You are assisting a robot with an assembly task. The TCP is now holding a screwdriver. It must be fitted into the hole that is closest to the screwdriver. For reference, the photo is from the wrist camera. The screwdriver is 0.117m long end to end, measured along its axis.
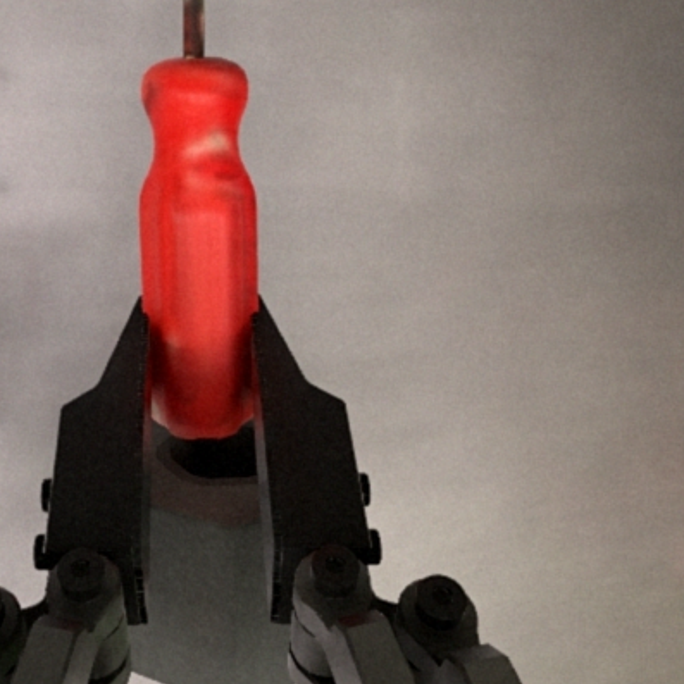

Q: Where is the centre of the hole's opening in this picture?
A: (225, 450)

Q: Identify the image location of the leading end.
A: (203, 425)

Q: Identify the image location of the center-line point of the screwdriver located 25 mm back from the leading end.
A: (200, 299)

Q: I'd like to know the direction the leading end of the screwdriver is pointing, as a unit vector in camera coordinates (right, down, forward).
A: [0.03, 0.96, 0.27]

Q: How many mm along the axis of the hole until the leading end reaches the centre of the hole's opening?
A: 8 mm

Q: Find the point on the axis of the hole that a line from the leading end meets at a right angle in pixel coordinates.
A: (224, 411)

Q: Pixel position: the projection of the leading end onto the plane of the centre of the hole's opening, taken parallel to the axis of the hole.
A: (204, 465)

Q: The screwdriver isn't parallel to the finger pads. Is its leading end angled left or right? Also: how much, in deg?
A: 0 deg

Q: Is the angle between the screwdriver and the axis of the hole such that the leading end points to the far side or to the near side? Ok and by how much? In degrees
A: 0 deg

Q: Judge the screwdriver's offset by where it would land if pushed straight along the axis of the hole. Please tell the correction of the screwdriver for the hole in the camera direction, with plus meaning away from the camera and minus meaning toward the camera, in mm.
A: +6 mm

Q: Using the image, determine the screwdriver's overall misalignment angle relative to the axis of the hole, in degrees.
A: 0
